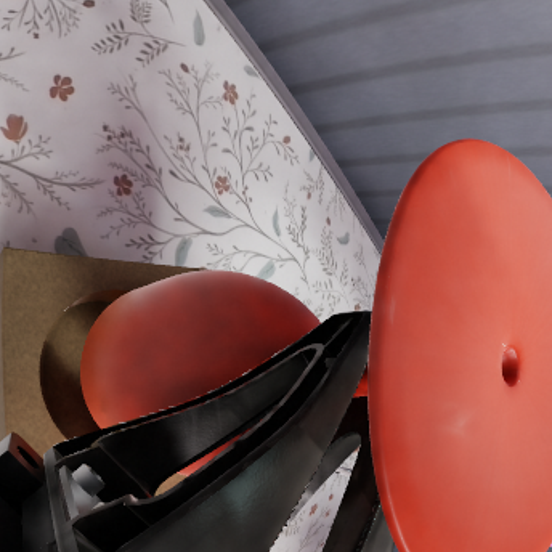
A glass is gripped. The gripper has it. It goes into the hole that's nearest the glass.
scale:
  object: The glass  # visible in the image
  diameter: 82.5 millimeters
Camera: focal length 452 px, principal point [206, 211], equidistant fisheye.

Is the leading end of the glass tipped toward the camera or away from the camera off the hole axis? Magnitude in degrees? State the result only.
13° away

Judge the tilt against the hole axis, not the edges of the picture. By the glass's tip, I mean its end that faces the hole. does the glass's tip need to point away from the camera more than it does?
no

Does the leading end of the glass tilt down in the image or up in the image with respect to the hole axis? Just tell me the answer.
Up

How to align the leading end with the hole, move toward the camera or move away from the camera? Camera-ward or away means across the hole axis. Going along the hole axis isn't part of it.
Toward

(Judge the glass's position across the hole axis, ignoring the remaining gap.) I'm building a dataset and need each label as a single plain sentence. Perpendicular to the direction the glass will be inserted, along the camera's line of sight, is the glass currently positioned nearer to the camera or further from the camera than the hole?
It is positioned further from the camera.

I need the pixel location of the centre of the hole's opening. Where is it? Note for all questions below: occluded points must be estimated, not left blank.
[128, 376]

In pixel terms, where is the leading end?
[169, 371]

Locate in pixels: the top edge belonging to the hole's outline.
[105, 290]

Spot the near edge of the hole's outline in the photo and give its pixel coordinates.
[42, 395]

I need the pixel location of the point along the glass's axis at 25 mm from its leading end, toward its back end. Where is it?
[189, 373]

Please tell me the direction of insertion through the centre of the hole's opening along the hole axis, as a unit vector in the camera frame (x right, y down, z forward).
[-0.56, 0.41, 0.72]

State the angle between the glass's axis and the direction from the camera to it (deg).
19

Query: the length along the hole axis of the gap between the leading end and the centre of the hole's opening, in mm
11.2

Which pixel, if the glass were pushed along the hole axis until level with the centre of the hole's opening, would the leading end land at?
[157, 374]
